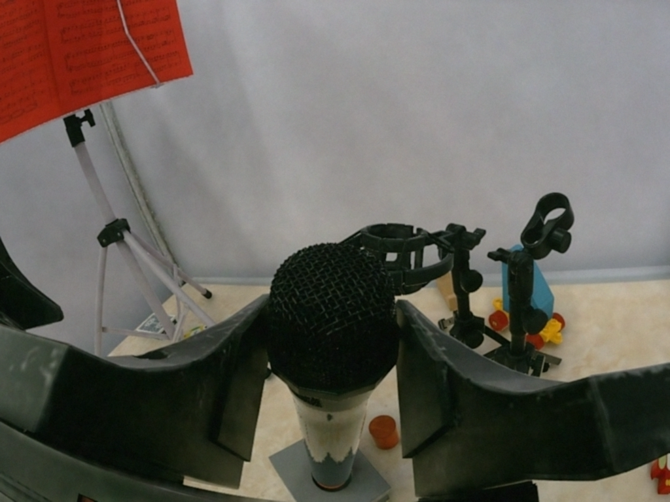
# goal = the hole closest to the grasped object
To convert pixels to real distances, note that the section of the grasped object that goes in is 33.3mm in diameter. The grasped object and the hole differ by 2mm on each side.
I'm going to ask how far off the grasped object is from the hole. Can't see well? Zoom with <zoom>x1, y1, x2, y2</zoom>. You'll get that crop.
<zoom>280, 402, 380, 502</zoom>
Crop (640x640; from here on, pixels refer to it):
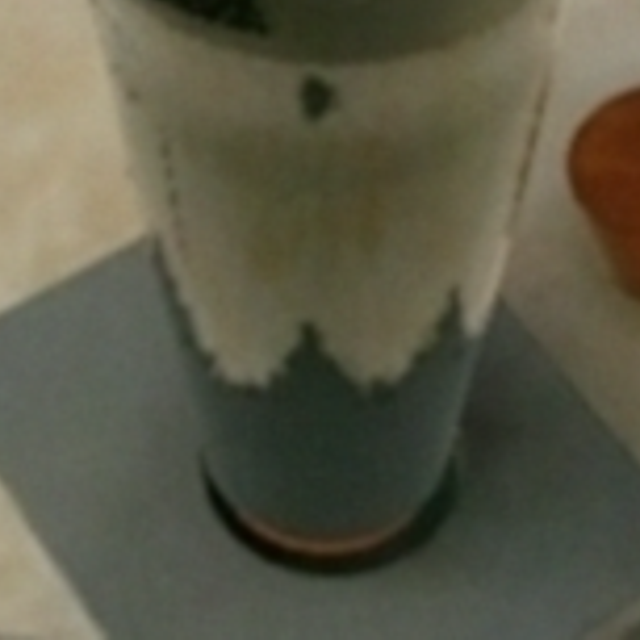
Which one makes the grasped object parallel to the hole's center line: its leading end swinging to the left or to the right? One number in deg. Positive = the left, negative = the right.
-1
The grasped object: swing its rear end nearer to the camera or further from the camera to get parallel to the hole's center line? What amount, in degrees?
further, 3°
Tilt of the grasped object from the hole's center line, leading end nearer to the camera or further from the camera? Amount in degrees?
further, 3°
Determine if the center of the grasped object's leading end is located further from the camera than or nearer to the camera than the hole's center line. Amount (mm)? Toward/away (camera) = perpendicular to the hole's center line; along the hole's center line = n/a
nearer, 1.6 mm
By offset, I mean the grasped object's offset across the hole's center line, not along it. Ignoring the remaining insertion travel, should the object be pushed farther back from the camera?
Yes.
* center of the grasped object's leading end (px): [326, 448]
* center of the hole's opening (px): [332, 456]
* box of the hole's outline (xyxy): [200, 340, 463, 576]
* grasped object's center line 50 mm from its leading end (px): [326, 353]
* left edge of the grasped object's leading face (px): [212, 450]
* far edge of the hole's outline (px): [327, 340]
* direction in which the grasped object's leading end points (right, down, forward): [-0.01, 0.77, 0.64]
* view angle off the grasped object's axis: 14°
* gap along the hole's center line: 10.0 mm
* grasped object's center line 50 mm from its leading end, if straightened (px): [321, 334]
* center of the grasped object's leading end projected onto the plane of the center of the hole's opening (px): [327, 467]
